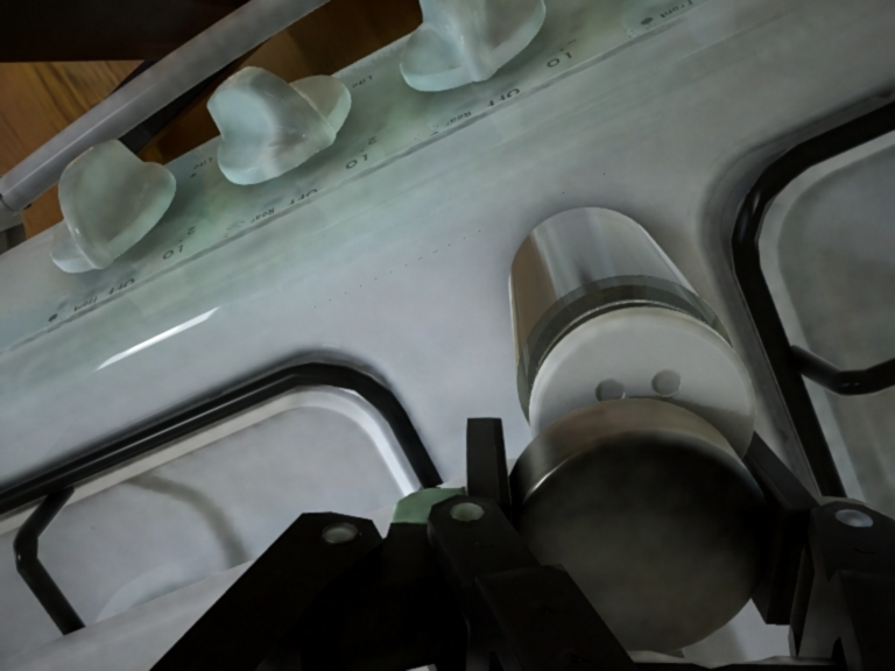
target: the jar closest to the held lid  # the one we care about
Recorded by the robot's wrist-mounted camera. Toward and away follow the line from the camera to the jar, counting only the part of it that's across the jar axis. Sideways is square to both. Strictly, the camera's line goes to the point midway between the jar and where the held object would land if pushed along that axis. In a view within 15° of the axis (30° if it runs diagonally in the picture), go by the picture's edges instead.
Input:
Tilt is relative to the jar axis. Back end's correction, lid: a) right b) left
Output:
b
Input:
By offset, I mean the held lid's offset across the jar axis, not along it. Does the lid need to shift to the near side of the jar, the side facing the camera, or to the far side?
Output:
near
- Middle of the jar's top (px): [643, 423]
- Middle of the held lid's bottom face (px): [622, 507]
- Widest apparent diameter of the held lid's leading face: 245 px
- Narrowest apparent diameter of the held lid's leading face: 209 px
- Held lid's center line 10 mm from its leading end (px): [634, 539]
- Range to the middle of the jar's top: 15.0 cm
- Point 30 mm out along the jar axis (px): [679, 514]
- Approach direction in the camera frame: [0.05, -0.33, 0.94]
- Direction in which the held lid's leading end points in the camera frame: [0.00, -0.33, 0.94]
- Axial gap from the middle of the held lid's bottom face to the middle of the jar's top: 2 mm
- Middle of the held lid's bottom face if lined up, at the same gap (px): [644, 427]
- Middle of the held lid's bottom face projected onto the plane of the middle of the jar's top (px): [621, 502]
